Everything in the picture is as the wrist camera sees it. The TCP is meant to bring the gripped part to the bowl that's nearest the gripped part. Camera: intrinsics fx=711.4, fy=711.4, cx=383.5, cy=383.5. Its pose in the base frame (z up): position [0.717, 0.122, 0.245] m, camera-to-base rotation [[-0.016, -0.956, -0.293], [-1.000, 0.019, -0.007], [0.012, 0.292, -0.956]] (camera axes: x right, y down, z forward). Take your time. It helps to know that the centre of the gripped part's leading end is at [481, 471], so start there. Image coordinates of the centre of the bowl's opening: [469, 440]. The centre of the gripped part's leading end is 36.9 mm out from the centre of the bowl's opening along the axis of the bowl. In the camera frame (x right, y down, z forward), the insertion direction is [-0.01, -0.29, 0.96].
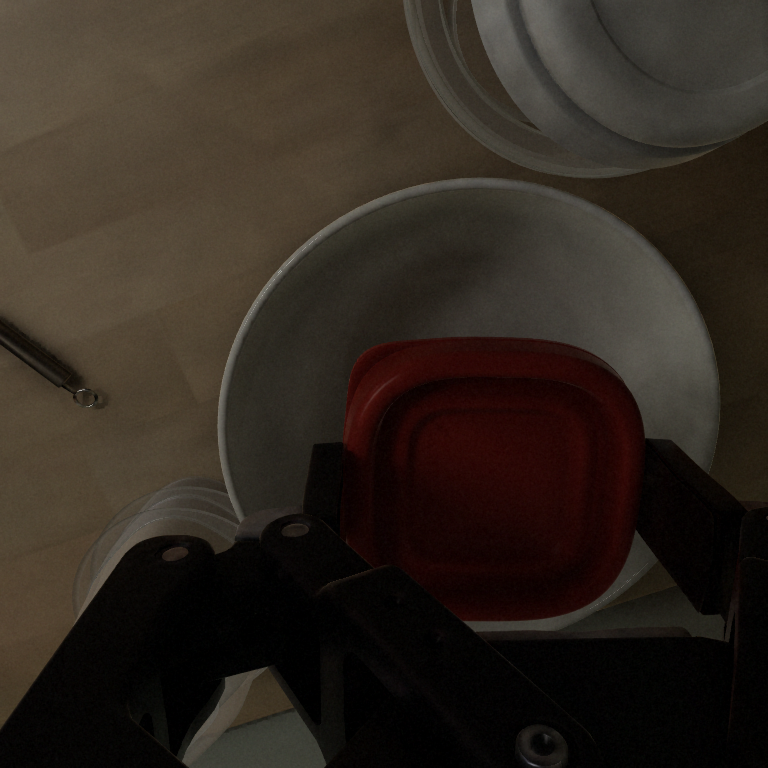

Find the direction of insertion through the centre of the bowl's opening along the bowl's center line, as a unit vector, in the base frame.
[0.00, 0.00, -1.00]
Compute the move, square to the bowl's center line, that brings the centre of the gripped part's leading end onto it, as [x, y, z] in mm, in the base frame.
[-6.9, -1.9, 0.0]
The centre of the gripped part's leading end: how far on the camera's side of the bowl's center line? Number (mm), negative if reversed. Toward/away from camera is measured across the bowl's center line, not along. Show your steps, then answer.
Leading end at [481, 471], bowl at [469, 440]
Gap along the axis ≈ 36.9 mm
Pushed straight in, it lands at [463, 418]
Its miss has a component of 23.2 px toward the camera
Scale that way ≈ 3.25 px/mm
Offset = 23.2 / 3.25 = 7.1 mm
Final answer: 7.1
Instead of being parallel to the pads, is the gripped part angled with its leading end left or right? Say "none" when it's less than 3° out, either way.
none
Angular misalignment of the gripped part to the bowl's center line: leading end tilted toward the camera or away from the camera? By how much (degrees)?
Toward, 1°
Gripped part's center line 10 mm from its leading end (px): [489, 490]
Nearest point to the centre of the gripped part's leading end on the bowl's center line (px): [489, 497]
